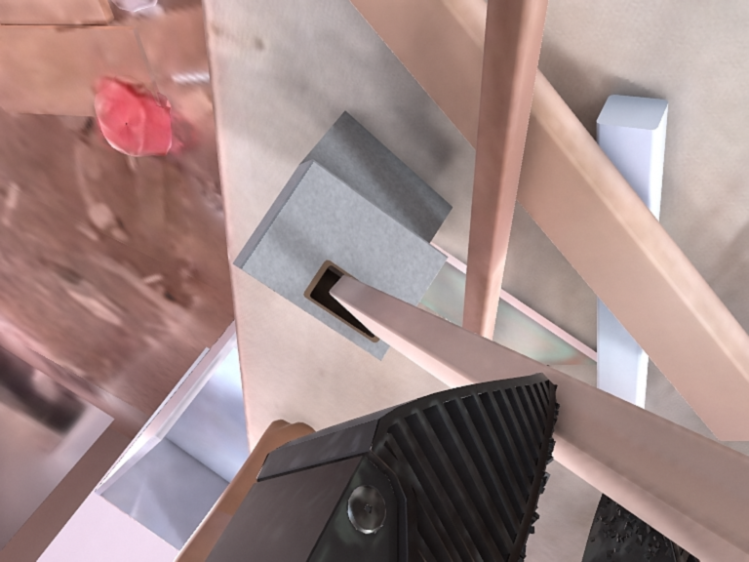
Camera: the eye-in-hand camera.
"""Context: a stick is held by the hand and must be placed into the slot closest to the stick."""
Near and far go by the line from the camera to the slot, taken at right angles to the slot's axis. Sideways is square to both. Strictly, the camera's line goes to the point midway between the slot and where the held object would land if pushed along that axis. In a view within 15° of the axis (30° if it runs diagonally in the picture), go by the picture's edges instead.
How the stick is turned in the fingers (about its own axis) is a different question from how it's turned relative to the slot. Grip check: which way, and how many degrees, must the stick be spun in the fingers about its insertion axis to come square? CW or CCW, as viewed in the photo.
CW 2°

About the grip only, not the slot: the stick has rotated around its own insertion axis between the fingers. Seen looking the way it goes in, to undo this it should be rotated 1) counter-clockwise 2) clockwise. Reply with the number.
2

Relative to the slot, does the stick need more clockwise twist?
No.

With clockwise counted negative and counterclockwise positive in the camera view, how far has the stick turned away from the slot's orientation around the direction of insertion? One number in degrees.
-9°

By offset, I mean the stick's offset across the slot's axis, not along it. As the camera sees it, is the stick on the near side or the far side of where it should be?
the far side

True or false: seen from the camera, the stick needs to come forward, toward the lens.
True

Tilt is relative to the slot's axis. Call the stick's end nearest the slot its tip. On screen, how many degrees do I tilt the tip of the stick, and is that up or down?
2°, down

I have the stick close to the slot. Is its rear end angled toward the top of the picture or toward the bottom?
Bottom
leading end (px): [360, 305]
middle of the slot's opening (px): [351, 301]
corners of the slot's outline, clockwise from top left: [329, 264], [393, 307], [373, 338], [308, 296]
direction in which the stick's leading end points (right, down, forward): [-0.25, -0.10, 0.96]
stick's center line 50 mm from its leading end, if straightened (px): [396, 320]
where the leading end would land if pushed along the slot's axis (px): [359, 304]
